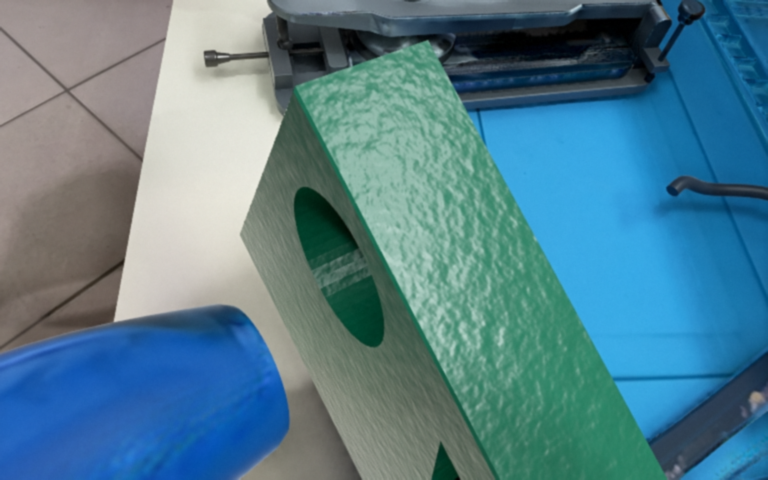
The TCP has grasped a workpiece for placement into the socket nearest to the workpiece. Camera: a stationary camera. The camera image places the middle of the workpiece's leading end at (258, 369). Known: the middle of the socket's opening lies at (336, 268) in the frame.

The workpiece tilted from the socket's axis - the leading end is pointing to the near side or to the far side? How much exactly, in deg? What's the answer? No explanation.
Far side, 9.5°

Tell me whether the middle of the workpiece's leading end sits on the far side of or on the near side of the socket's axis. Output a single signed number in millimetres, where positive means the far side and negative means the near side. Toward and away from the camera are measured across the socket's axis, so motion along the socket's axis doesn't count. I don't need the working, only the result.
-7.7

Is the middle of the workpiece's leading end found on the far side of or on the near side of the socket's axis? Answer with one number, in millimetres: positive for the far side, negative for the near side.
-7.7

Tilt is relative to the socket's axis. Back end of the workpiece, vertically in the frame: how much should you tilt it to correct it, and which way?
3.6°, down

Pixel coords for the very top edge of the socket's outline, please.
(297, 190)

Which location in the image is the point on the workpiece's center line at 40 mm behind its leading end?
(42, 468)

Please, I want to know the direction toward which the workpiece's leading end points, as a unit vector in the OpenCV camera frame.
[0.80, -0.30, 0.53]

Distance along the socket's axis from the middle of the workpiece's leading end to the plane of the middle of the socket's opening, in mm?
26.3 mm

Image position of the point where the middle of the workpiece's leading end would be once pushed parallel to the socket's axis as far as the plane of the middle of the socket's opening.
(369, 311)

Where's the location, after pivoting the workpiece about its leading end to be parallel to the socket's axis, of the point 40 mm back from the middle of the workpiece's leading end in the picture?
(50, 478)
